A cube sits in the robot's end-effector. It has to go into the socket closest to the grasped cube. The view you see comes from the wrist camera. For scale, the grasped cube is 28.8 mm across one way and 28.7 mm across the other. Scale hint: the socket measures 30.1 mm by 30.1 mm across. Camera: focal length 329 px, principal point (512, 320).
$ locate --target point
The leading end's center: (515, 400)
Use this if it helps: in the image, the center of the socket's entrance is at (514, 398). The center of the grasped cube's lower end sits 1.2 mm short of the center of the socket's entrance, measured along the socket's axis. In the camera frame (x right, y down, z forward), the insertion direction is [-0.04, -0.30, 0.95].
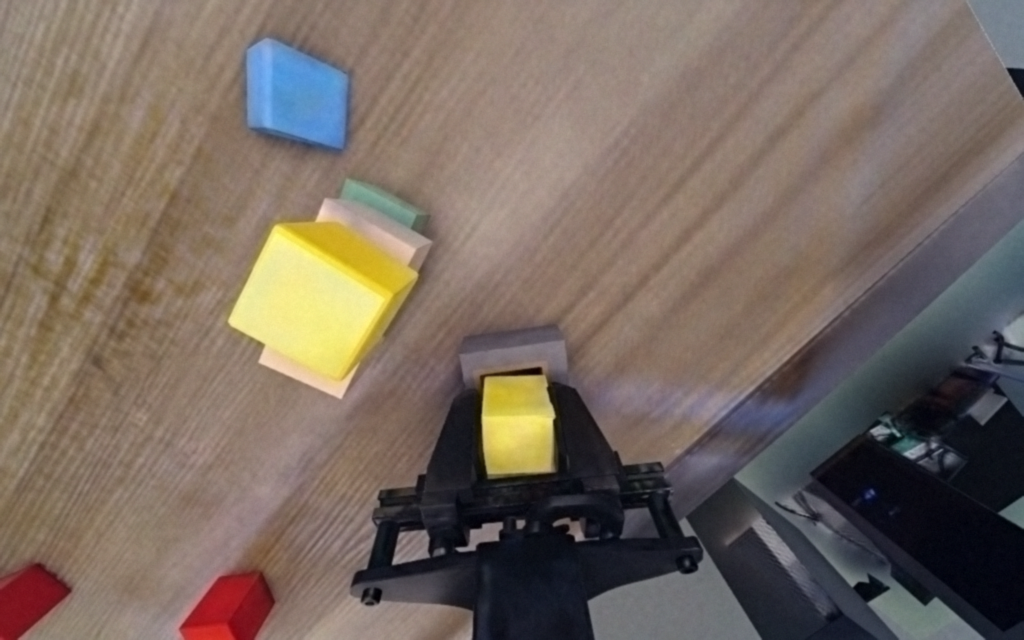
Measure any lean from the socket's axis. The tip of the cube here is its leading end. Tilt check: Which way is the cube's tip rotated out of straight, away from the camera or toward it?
The tip is rotated 4° toward the camera.

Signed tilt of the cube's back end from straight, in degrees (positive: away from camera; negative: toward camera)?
+4°

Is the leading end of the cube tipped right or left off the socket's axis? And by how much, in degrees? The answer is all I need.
1 degree right

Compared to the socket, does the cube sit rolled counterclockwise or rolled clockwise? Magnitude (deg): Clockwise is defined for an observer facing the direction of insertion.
7 degrees clockwise

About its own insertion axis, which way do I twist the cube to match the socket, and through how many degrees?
Counterclockwise, through 7 degrees.

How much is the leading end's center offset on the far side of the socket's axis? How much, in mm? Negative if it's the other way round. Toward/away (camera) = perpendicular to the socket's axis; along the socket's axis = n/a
0.7

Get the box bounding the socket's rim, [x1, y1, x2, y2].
[479, 366, 547, 428]

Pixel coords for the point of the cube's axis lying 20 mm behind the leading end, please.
(517, 428)

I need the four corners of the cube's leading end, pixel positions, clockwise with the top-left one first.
(484, 376), (545, 374), (543, 424), (486, 425)

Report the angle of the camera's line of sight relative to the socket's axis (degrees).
31

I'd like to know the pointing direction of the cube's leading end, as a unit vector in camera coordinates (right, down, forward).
[-0.04, -0.37, 0.93]

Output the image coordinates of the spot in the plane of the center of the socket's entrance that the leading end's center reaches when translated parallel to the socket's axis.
(515, 399)
